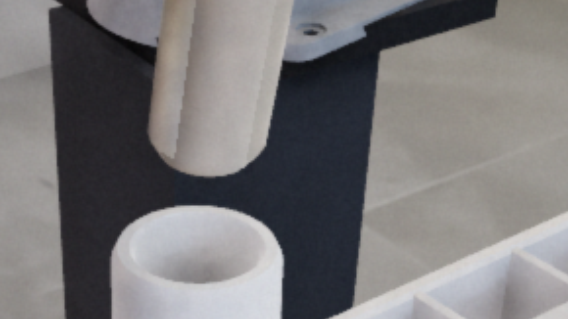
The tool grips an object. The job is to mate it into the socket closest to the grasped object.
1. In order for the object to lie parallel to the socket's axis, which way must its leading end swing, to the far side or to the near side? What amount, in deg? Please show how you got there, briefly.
Leading end at [201, 153]
10 mm back along its center line: [213, 70]
If it were straight, that would be at [203, 69]
The difference has a component of 1.0 px to the near side
At about 4.03 px/mm, that's 1.0 / 4.03 = 0.2 mm
Its upper end leans asin(0.2 / 10) = 1° that way, so its leading end points to the far side
Final answer: Near side, 1 deg
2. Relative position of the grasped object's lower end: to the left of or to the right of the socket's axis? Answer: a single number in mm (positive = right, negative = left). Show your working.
Leading end at [201, 153], socket at [197, 246]
Gap along the axis ≈ 12.4 mm
Pushed straight in, it lands at [199, 249]
Its miss has a component of 2.5 px right
Scale that way ≈ 8.57 px/mm
Offset = 2.5 / 8.57 = 0.3 mm
Final answer: 0.3
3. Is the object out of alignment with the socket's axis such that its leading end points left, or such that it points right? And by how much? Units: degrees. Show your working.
Leading end at [201, 153]
10 mm back along its center line: [213, 70]
If it were straight, that would be at [203, 69]
The difference has a component of 10.1 px right
At about 9.43 px/mm, that's 10.1 / 9.43 = 1.1 mm
Its upper end leans asin(1.1 / 10) = 6° that way, so its leading end points left
Final answer: Left, 6 deg
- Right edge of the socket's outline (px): [263, 247]
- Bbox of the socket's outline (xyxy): [131, 213, 262, 281]
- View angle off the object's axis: 61 deg
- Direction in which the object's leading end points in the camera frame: [-0.09, 0.76, 0.65]
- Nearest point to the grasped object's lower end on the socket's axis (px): [198, 150]
